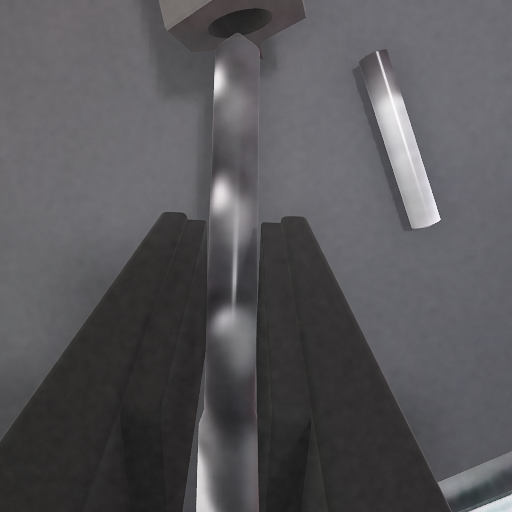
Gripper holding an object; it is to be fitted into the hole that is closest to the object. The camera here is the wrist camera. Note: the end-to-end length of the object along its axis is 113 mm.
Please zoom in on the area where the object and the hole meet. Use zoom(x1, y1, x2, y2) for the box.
zoom(110, 0, 330, 220)
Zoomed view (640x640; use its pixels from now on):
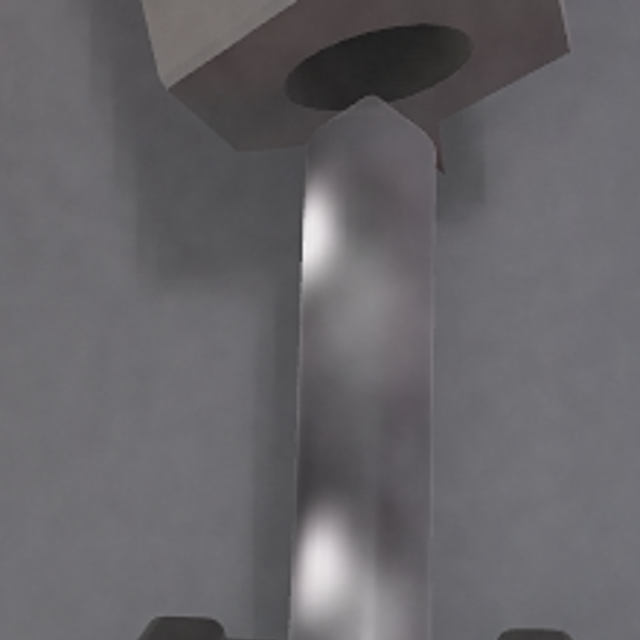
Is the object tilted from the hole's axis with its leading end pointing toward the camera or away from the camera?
away
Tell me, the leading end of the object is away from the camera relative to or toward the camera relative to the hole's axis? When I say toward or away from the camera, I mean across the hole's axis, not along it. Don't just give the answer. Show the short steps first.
Leading end at (371, 99), hole at (378, 69)
Gap along the axis ≈ 0.5 mm
Pushed straight in, it lands at (369, 90)
Its miss has a component of 18.4 px away from the camera
Scale that way ≈ 6.25 px/mm
Offset = 18.4 / 6.25 = 2.9 mm
So: away
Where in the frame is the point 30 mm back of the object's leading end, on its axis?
(361, 574)
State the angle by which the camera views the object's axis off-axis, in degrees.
57°
